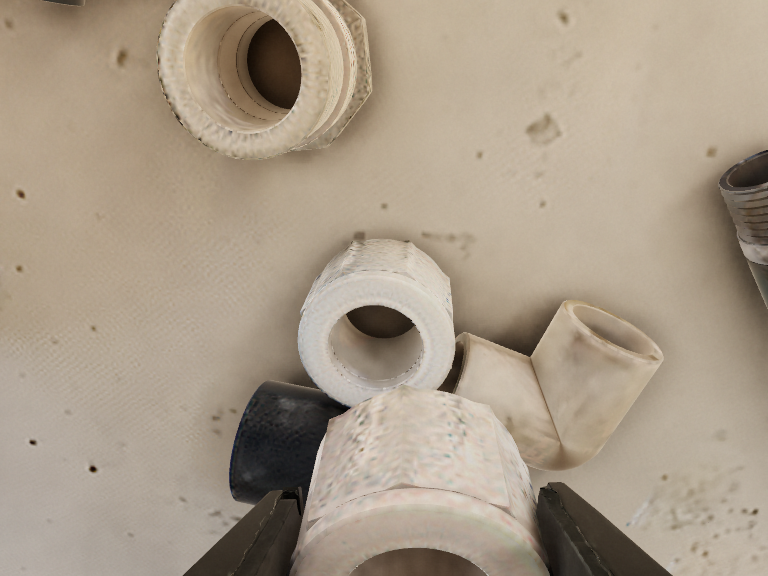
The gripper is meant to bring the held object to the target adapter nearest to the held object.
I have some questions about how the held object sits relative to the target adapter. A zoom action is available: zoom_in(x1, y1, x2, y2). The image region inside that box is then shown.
zoom_in(240, 130, 660, 550)
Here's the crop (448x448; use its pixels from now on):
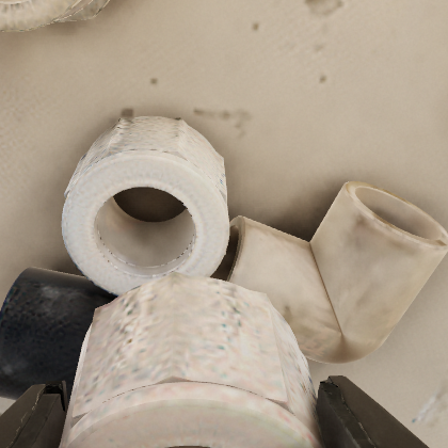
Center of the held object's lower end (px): (189, 366)
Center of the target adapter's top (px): (144, 232)
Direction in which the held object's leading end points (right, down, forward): [0.05, -0.41, 0.91]
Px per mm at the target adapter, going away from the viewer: 3.9
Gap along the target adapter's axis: 35.9 mm
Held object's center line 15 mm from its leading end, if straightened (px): (188, 435)
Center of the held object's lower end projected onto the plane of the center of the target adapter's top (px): (191, 258)
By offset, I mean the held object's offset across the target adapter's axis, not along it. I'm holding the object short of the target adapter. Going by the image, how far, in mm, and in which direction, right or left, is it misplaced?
11.0 mm, right
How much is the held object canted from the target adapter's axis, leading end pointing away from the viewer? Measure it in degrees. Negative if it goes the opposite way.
-1
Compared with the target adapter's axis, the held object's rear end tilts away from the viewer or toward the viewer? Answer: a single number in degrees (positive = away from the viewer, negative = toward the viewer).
1
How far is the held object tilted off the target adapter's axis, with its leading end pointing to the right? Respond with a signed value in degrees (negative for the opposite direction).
-1
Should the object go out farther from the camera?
No
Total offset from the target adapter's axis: 12.3 mm
